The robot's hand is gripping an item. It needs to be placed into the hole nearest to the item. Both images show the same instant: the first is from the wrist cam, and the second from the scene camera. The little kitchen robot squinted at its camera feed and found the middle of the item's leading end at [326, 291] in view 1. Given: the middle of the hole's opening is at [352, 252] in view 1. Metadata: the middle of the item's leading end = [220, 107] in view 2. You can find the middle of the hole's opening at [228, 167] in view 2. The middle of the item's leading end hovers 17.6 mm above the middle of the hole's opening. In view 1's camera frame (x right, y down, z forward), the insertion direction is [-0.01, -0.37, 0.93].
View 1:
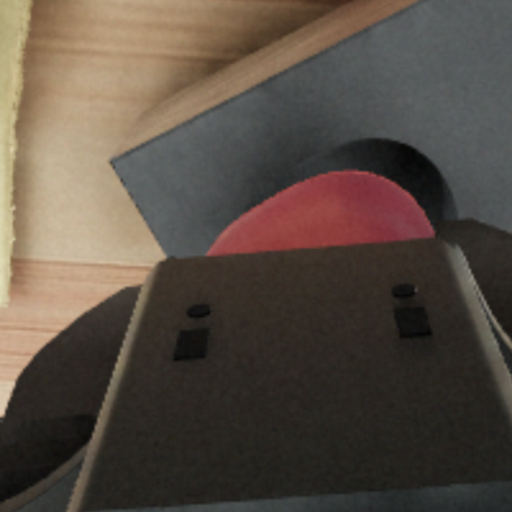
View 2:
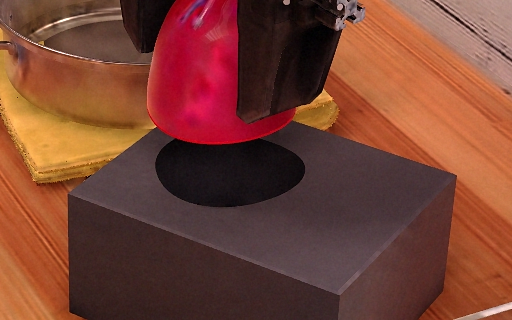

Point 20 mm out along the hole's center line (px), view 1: [357, 294]
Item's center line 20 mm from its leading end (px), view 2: [223, 46]
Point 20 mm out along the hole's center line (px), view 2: [231, 107]
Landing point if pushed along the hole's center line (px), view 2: [218, 160]
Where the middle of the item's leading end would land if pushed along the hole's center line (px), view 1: [325, 255]

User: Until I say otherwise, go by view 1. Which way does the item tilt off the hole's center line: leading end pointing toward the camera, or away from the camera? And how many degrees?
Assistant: 0°
